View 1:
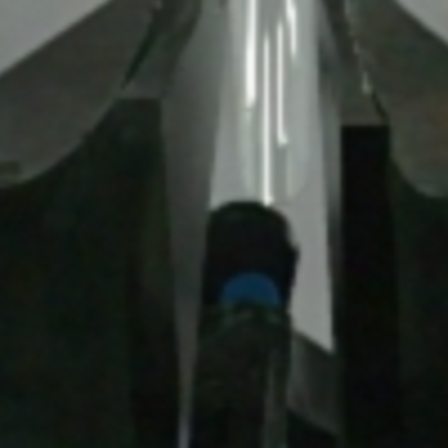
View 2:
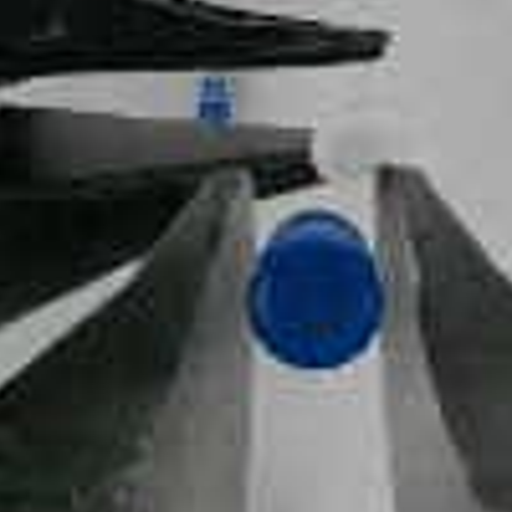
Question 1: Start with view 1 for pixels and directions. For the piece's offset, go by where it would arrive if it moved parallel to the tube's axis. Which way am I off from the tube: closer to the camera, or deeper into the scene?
Closer to the camera.
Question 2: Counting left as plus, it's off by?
5 mm
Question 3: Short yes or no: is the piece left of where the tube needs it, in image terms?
Yes
